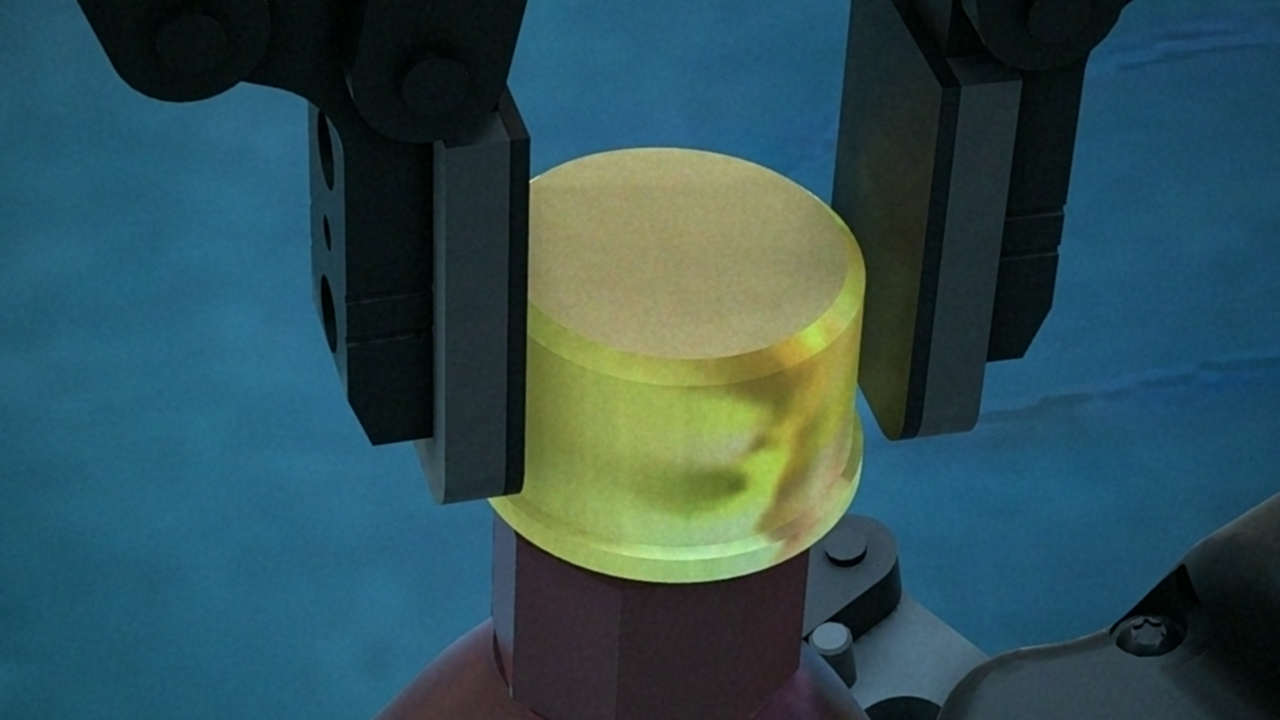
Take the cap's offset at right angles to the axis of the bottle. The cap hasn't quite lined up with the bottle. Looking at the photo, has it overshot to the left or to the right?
It has overshot to the right.
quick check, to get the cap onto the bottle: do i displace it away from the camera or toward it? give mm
away from the camera, 1.4 mm
